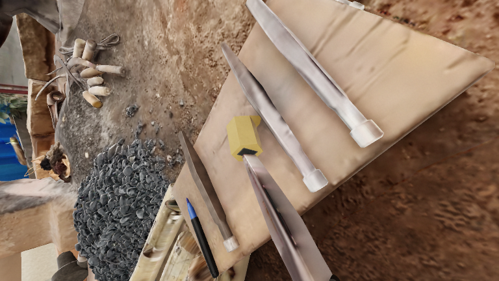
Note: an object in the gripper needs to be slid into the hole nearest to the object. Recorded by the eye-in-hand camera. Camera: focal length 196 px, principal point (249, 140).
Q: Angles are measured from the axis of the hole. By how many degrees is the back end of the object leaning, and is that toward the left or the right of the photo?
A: 10°, toward the right.
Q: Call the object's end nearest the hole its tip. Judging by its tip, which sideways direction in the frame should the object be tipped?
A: Right
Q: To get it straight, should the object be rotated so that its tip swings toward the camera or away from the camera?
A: Toward the camera
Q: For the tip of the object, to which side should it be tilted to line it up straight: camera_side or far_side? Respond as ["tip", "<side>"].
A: ["tip", "camera_side"]
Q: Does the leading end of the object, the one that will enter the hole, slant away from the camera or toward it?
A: away
